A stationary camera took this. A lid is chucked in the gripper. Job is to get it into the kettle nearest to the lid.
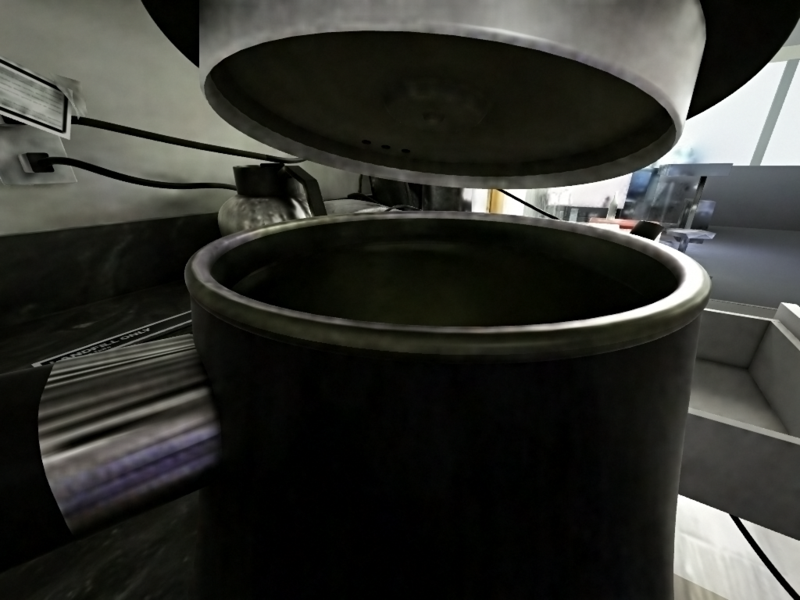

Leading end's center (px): [429, 152]
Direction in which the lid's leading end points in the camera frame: [-0.12, 0.98, 0.19]
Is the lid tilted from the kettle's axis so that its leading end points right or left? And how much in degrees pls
6° left
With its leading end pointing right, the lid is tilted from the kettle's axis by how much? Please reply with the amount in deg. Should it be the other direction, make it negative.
-6
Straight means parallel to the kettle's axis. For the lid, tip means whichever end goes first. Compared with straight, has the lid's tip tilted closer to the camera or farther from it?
Closer to the camera.
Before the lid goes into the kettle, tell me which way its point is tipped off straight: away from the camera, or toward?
Toward
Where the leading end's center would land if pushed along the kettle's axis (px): [426, 236]
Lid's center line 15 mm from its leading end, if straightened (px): [432, 49]
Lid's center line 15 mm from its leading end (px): [441, 58]
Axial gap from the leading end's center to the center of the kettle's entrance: 15 mm
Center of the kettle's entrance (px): [431, 236]
